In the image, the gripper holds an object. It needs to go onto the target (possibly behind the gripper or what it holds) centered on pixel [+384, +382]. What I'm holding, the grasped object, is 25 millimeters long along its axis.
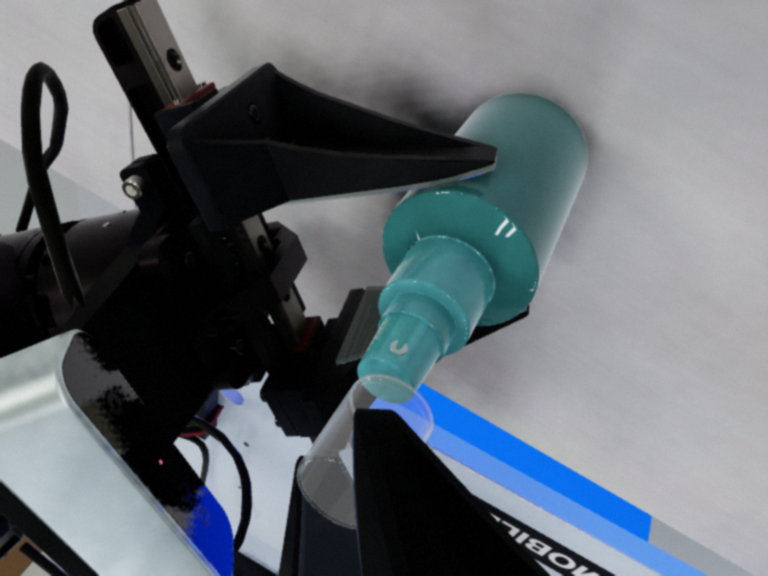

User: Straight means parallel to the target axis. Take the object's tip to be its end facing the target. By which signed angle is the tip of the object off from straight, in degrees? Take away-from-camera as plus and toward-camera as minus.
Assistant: +8°
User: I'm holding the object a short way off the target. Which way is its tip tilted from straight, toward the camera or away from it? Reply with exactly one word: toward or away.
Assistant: away
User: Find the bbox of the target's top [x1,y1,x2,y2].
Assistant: [356, 359, 413, 405]
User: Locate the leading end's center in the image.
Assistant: (391, 410)
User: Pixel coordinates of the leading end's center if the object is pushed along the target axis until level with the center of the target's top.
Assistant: (398, 396)
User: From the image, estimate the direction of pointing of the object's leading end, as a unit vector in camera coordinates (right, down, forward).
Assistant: [0.41, -0.49, 0.77]
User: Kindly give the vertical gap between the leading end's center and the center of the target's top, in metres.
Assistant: 0.0044 m
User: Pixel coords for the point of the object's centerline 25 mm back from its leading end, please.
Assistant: (338, 495)
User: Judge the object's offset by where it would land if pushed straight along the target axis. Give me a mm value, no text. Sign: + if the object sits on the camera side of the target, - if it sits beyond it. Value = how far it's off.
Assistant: -1.9
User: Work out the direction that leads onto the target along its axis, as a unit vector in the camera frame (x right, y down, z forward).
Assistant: [0.42, -0.61, 0.67]
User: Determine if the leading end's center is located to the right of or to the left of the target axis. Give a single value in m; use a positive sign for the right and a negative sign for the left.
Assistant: +0.0044
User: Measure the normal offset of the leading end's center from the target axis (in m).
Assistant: 0.0048 m
